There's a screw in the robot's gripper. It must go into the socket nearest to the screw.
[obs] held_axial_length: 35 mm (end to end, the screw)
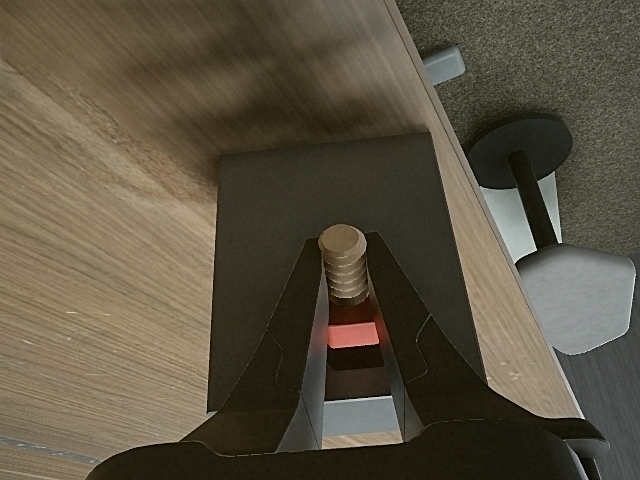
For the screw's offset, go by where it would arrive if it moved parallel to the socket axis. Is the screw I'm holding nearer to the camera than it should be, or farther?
It's farther than it should be.

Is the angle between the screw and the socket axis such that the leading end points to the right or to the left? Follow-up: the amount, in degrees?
right, 1°

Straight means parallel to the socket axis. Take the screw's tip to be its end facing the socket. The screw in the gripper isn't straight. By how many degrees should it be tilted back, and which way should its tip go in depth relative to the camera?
8°, tip away from the camera

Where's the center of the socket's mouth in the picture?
x=355, y=326

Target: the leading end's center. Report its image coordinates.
x=351, y=312

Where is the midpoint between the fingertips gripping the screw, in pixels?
x=339, y=246

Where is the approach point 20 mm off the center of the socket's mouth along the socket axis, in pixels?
x=352, y=296

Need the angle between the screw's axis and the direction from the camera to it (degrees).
34°

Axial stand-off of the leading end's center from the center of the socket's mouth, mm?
5 mm

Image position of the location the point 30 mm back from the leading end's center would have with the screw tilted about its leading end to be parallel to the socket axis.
x=346, y=262

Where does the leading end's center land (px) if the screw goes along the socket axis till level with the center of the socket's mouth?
x=352, y=319

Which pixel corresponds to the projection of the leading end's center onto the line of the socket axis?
x=354, y=320
